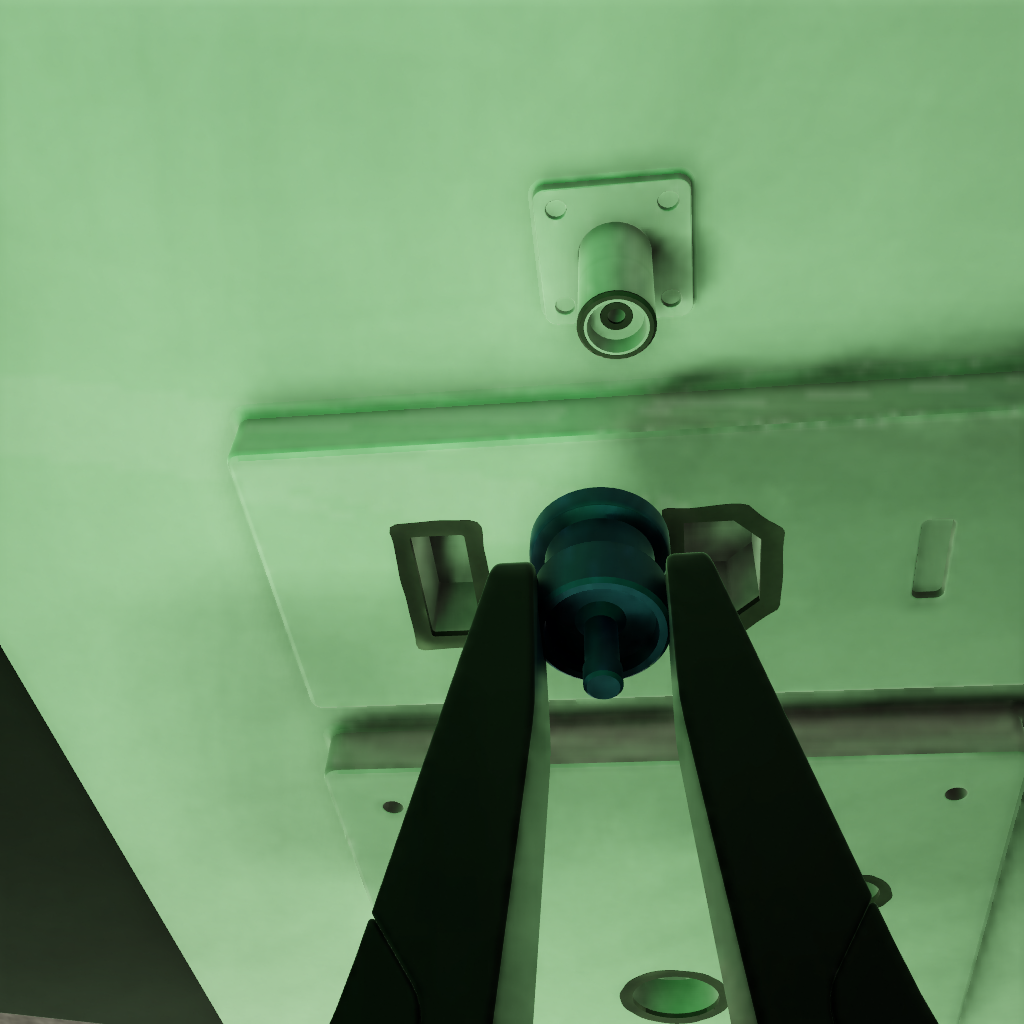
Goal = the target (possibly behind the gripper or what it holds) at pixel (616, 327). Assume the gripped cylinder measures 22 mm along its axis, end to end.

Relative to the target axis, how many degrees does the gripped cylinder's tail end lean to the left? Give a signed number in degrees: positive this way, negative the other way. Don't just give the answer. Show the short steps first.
Leading end at (599, 539)
20 mm back along its center line: (602, 670)
If it were straight, that would be at (599, 685)
The difference has a component of 2.5 px to the right
At about 10.73 px/mm, that's 2.5 / 10.73 = 0.2 mm
Its tail end leans asin(0.2 / 20) = 1° that way, so its leading end points to the left
Final answer: -1
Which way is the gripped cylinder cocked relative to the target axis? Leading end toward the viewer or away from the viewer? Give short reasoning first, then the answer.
If it were straight, the gripped cylinder would be seen about 43° from end-on
It's seen about 37° from end-on
Its tail end leans 43 - 37 = 6° toward the viewer, so its leading end points away from the viewer
Final answer: away
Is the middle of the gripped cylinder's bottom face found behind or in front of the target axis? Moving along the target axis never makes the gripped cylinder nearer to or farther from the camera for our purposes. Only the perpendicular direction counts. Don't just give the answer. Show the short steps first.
Leading end at (599, 539), target at (616, 327)
Gap along the axis ≈ 13.1 mm
Pushed straight on, it lands at (599, 461)
Its miss has a component of 133.4 px away from the viewer
Scale that way ≈ 7.4 px/mm
Offset = 133.4 / 7.4 = 18.0 mm
Final answer: behind
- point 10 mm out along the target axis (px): (617, 383)
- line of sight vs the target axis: 33°
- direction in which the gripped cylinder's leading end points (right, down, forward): [0.05, -0.59, 0.81]
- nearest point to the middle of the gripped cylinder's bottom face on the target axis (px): (618, 402)
